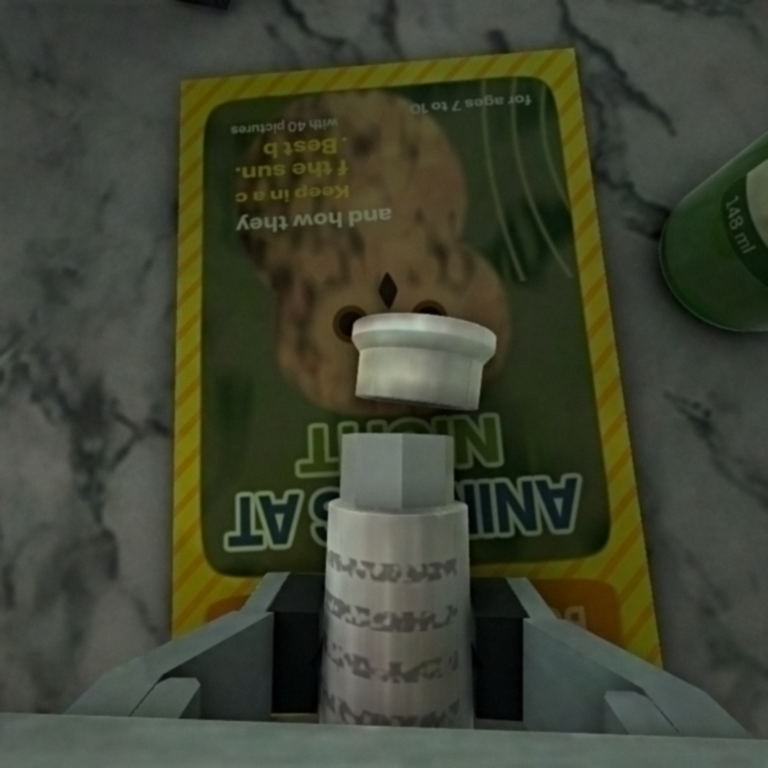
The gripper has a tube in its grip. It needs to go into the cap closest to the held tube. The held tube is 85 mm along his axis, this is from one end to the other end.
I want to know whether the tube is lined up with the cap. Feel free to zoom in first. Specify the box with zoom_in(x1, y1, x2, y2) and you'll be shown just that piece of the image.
zoom_in(140, 308, 600, 768)
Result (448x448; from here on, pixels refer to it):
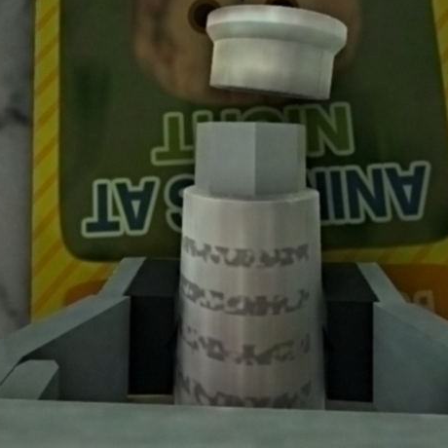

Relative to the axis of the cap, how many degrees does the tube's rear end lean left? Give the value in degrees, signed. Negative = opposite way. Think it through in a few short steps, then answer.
Leading end at x=251, y=123
50 mm back along its center line: x=249, y=380
If it were straight, that would be at x=223, y=362
The difference has a component of 26.7 px right
At about 4.95 px/mm, that's 26.7 / 4.95 = 5.4 mm
Its rear end leans asin(5.4 / 50) = 6° that way, so its leading end points left
So: -6

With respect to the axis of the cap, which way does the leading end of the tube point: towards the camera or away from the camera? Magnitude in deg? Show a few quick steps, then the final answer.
If it were straight, the tube would be seen about 93° from end-on
It's seen about 88° from end-on
Its rear end leans 93 - 88 = 5° towards the camera, so its leading end points away from the camera
So: away, 5 deg
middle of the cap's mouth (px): x=268, y=92
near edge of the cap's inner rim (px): x=269, y=90
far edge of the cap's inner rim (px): x=267, y=94
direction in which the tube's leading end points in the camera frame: [0.02, -0.98, 0.18]
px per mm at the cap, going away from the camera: 0.2

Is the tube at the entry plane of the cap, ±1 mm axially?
no
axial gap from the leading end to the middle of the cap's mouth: 7.6 mm
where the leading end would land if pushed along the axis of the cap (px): x=255, y=89
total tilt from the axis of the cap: 8 deg
